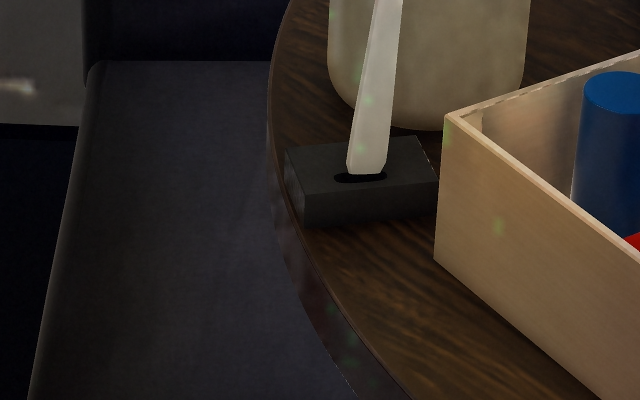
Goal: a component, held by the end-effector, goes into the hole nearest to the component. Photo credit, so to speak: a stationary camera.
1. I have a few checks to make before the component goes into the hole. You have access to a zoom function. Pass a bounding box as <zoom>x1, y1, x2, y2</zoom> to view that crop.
<zoom>260, 30, 460, 230</zoom>
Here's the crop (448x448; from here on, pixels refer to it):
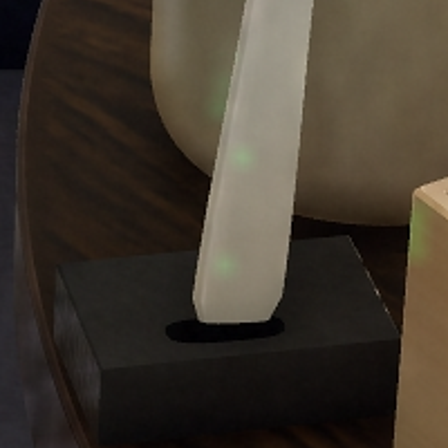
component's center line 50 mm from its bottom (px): (271, 54)
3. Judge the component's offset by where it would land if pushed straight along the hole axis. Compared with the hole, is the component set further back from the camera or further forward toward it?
Further forward
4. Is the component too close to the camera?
Yes.
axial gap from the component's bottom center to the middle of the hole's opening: 4 mm
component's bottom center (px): (234, 318)
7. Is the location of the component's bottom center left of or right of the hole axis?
right
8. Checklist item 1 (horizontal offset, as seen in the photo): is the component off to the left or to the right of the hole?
Right
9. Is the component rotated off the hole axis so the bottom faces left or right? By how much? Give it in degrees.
left, 4.0 degrees
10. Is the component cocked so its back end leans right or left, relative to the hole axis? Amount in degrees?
right, 4.0 degrees
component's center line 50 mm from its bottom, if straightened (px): (249, 50)
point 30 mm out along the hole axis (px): (233, 171)
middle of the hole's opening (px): (225, 328)
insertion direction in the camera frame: [-0.03, 0.83, 0.56]
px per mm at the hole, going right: 6.1
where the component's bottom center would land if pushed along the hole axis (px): (233, 336)
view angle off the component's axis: 56.5 degrees
